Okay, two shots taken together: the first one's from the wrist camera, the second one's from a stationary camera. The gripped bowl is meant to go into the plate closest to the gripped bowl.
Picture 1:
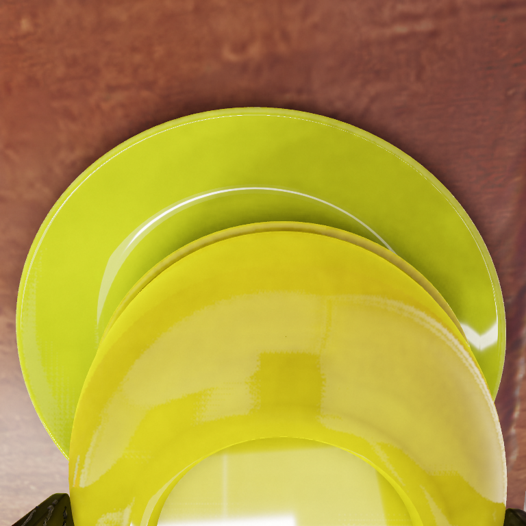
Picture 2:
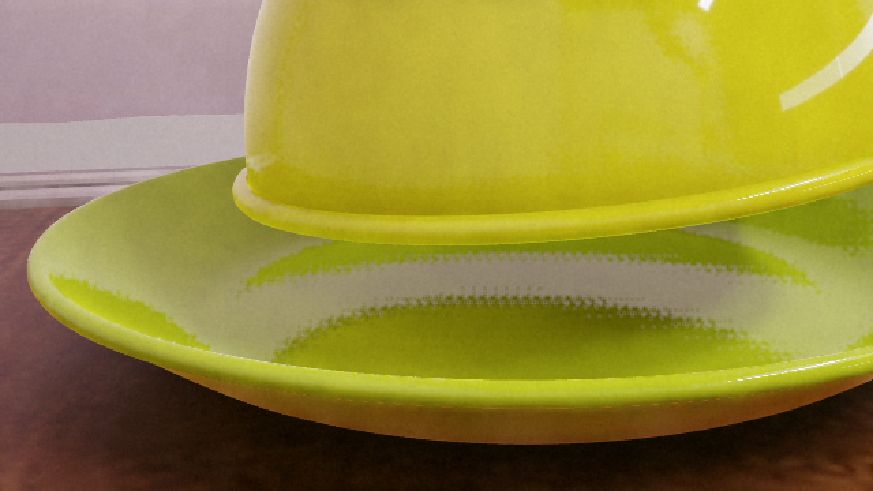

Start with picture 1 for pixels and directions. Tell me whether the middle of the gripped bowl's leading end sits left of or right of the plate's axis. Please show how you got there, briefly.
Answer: Leading end at x=281, y=410, plate at x=254, y=368
Gap along the axis ≈ 7.7 mm
Pushed straight in, it lands at x=281, y=395
Its miss has a component of 27.8 px right
Scale that way ≈ 3.1 px/mm
Offset = 27.8 / 3.1 = 9.0 mm
Answer: right
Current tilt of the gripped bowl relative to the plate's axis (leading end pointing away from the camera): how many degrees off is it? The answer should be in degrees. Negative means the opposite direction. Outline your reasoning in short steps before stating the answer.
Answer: Leading end at x=281, y=410
30 mm back along its center line: x=282, y=486
If it were straight, that would be at x=281, y=496
The difference has a component of 9.5 px closer to the camera
At about 3.49 px/mm, that's 9.5 / 3.49 = 2.7 mm
Its tail end leans asin(2.7 / 30) = 5° that way, so its leading end points farther from the camera
Answer: 5
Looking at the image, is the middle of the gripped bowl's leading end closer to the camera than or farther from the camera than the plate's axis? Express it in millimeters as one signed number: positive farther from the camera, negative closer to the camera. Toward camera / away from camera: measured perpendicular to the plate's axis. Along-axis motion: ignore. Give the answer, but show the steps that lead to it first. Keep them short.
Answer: Picture 1: leading end at x=281, y=410, plate at x=254, y=368
Picture 2: leading end at x=576, y=153, plate at x=522, y=210
Let g be the gap along the axis, d the offset away from picture 1's camera, and s the offset to the right in picture 1
s ≈ 9.0 mm
In picture 1 it looks 11.4 mm out along the axis: 0.53 g + 0.85 d - 0.06 s = 11.4
In picture 2 it looks 9.6 mm out along the axis: 0.97 g + 0.23 s = 9.6
Solving: g = 7.8 mm, d = 9.2 mm
Answer: 9.2
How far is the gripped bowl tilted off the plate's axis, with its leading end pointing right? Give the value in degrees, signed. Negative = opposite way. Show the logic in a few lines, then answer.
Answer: Leading end at x=281, y=410
30 mm back along its center line: x=282, y=486
If it were straight, that would be at x=281, y=496
The difference has a component of 0.3 px right
At about 4.4 px/mm, that's 0.3 / 4.4 = 0.1 mm
Its tail end leans asin(0.1 / 30) = 0° that way
Answer: 0
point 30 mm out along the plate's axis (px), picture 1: x=246, y=435
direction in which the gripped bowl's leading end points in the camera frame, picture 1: [0.04, -0.18, 0.98]
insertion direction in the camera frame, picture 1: [0.04, -0.27, 0.96]
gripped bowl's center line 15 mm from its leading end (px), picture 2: x=568, y=65
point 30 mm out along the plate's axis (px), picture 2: x=520, y=26
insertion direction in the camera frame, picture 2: [0.03, 0.97, 0.26]
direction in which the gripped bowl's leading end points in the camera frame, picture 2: [0.12, 0.96, 0.25]
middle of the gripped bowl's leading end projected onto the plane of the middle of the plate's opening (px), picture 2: x=576, y=197
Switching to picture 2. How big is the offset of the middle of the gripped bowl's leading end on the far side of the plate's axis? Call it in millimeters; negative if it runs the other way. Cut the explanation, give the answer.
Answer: 9.2
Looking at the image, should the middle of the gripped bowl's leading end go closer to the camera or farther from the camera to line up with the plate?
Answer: closer
